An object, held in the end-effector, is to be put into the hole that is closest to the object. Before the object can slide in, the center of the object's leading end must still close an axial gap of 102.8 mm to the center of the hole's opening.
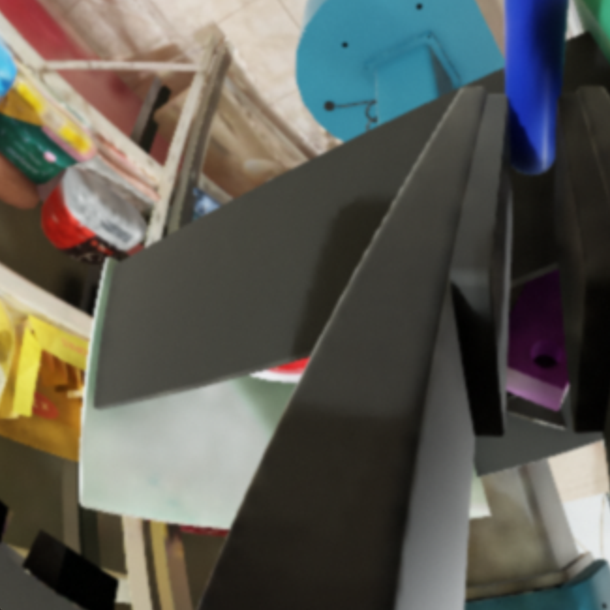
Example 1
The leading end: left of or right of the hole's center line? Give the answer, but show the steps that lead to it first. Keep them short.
Leading end at [530, 162], hole at [546, 353]
Gap along the axis ≈ 102.8 mm
Pushed straight in, it lands at [524, 360]
Its miss has a component of 21.0 px left
Scale that way ≈ 2.94 px/mm
Offset = 21.0 / 2.94 = 7.1 mm
=> left

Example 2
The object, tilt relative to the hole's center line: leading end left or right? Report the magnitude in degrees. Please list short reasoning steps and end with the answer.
Leading end at [530, 162]
20 mm back along its center line: [534, 66]
If it were straight, that would be at [534, 66]
The difference has a component of 0.2 px left
At about 7.24 px/mm, that's 0.2 / 7.24 = 0.0 mm
Its rear end leans asin(0.0 / 20) = 0° that way
=> 0°

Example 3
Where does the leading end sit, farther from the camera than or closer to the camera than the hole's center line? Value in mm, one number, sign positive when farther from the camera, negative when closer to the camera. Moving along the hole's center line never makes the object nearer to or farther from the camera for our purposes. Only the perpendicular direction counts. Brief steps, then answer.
Leading end at [530, 162], hole at [546, 353]
Gap along the axis ≈ 102.8 mm
Pushed straight in, it lands at [524, 360]
Its miss has a component of 8.2 px closer to the camera
Scale that way ≈ 2.7 px/mm
Offset = 8.2 / 2.7 = 3.0 mm
=> -3.0
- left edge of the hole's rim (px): [530, 352]
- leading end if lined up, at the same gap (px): [574, 152]
